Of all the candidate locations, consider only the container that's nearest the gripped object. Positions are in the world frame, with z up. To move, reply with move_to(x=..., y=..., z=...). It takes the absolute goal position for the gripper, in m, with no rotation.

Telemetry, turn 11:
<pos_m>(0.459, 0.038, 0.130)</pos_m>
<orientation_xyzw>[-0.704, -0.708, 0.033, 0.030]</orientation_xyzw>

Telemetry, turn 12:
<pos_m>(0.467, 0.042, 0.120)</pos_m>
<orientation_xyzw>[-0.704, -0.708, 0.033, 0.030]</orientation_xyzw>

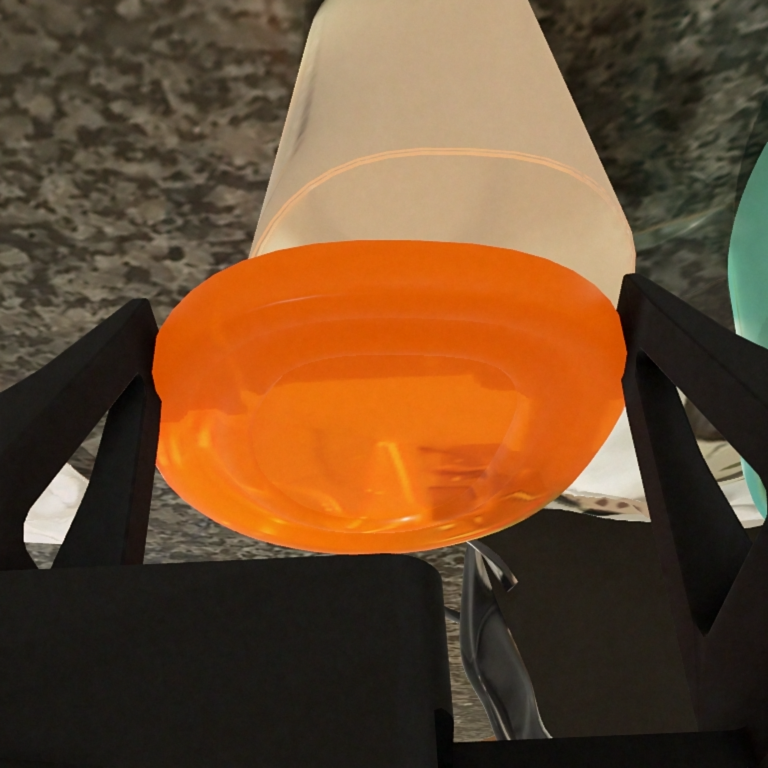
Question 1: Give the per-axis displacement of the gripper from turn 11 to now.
(0.008, 0.004, -0.010)
